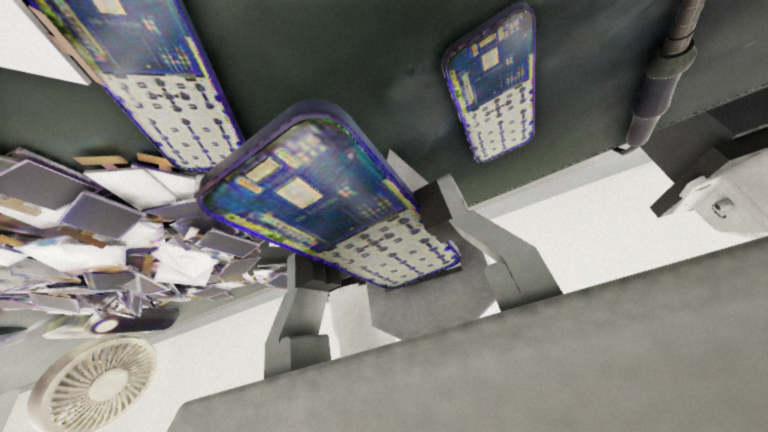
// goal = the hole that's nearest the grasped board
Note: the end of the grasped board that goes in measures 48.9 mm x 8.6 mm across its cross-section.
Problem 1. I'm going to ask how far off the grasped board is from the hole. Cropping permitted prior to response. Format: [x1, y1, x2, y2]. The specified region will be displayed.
[220, 22, 630, 432]
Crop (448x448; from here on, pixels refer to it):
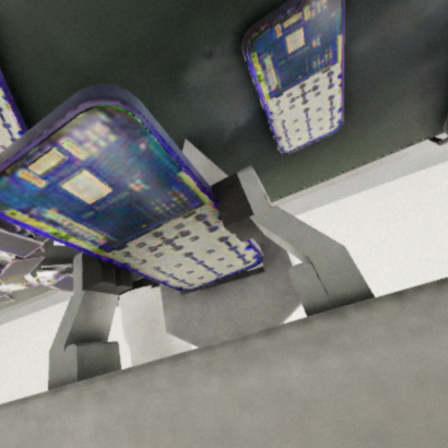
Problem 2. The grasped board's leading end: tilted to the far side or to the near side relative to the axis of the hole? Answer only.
near side
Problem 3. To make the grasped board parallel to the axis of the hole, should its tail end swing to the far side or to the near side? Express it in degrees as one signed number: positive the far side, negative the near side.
-4.2
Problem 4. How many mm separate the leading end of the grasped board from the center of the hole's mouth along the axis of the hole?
1.8 mm
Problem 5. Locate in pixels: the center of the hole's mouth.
[218, 275]
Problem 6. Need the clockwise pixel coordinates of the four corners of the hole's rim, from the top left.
[178, 279], [259, 253], [265, 271], [181, 295]
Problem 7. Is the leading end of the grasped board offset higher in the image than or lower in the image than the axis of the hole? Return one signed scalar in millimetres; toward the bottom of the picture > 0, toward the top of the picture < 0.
-2.7
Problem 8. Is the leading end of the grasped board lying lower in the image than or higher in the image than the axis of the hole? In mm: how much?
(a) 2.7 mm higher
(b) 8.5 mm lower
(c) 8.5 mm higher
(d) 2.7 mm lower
a
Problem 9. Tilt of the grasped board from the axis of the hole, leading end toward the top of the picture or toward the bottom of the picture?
down
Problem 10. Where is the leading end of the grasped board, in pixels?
[223, 272]
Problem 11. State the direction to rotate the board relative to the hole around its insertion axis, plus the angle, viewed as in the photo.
clockwise, 5.0°
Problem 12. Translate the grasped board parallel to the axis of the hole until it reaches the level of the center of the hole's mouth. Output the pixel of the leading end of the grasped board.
[224, 273]
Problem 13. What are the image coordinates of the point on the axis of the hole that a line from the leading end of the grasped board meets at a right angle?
[217, 275]
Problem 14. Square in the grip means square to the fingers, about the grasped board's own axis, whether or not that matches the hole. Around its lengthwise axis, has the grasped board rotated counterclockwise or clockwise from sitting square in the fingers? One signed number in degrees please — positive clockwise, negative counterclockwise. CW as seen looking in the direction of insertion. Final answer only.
-1.3
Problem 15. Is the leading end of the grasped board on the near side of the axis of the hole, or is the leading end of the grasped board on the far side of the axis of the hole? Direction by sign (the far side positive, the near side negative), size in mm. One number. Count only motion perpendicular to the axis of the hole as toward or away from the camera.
-2.8
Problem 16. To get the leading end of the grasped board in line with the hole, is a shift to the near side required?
no
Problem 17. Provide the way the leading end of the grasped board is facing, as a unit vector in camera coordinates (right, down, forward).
[0.50, 0.43, 0.75]
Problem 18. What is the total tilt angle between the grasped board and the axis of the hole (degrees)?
6.1°
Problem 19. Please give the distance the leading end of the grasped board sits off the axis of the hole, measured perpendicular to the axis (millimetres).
3.9 mm
